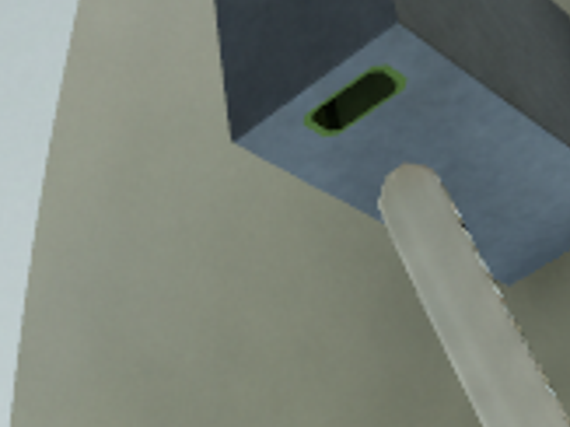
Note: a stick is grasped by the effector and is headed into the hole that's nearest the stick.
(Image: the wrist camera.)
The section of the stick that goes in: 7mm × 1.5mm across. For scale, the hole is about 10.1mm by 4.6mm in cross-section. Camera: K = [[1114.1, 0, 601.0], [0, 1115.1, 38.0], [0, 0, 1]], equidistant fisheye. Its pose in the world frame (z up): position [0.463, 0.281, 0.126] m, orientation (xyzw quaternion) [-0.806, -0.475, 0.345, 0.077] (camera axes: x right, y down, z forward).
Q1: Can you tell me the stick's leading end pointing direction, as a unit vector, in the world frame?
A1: [-0.99, -0.14, 0.08]

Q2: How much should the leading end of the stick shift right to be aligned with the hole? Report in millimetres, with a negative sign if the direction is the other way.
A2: -2.7

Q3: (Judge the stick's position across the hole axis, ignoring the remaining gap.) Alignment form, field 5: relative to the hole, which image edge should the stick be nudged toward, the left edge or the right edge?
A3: Left edge

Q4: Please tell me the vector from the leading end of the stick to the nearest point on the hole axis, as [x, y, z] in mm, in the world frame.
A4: [0.0, -2.6, 0.9]

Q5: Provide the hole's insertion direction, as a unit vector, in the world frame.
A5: [-1.00, 0.00, 0.00]

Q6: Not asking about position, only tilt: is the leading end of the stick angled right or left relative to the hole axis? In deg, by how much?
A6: 9° left

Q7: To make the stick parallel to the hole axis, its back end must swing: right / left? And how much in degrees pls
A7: 9° left
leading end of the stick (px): (398, 172)
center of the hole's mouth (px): (354, 101)
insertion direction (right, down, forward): [-0.31, -0.71, 0.63]
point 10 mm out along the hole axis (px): (371, 175)
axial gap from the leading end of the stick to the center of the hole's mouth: 10.8 mm
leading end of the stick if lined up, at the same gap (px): (373, 181)
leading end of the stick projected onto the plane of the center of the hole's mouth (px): (378, 92)
